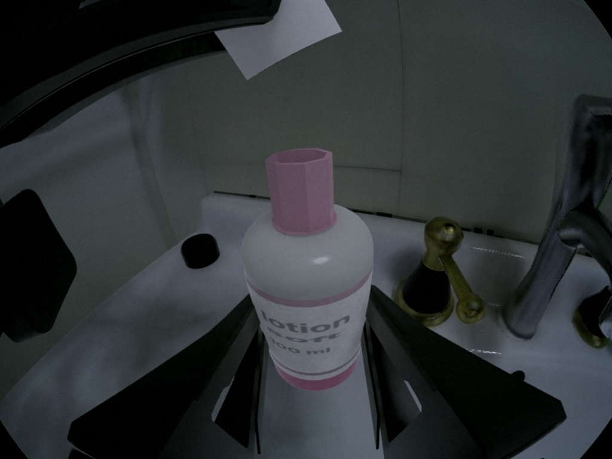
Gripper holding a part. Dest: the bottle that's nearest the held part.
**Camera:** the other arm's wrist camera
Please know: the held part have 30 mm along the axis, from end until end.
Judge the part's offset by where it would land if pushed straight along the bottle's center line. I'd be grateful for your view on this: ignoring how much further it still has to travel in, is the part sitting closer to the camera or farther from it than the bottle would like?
closer
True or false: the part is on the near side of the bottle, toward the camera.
True
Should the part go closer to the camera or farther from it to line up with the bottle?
Farther
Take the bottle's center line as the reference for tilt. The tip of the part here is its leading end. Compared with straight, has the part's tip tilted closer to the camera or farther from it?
Farther from the camera.
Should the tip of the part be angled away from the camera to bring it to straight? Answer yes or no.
no
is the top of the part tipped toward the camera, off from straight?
yes
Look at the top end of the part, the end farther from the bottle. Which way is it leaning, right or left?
Left
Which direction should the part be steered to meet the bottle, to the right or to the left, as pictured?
It should be steered to the left.
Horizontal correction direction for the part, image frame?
left
